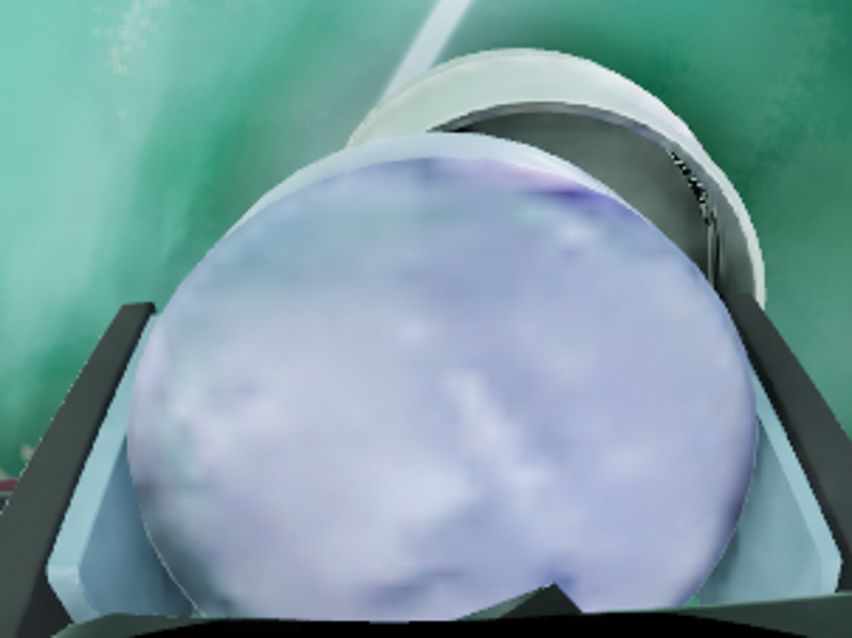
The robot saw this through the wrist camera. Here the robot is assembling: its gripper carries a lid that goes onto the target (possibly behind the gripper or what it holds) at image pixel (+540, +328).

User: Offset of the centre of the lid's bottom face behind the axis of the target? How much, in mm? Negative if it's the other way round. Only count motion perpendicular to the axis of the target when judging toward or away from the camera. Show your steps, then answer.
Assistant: Leading end at (440, 402), target at (540, 328)
Gap along the axis ≈ 7.8 mm
Pushed straight on, it lands at (440, 370)
Its miss has a component of 30.0 px away from the viewer
Scale that way ≈ 7.17 px/mm
Offset = 30.0 / 7.17 = 4.2 mm
Answer: +4.2

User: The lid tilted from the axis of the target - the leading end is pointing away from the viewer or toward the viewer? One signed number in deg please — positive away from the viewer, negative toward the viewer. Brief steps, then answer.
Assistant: If it were straight, the lid would be seen about 31° from end-on
It's seen about 27° from end-on
Its back end leans 31 - 27 = 4° toward the viewer, so its leading end points away from the viewer
Answer: +4

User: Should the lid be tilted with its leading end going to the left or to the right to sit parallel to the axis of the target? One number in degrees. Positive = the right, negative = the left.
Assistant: +2

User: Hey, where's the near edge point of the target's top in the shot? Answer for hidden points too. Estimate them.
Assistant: (517, 88)

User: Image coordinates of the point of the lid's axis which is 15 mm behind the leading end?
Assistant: (444, 470)

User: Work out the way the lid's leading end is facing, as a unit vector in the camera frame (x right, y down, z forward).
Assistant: [-0.02, -0.49, 0.87]

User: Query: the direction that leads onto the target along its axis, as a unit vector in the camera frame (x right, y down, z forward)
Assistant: [0.00, -0.56, 0.83]

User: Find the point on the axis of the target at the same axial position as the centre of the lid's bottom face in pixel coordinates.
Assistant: (548, 358)
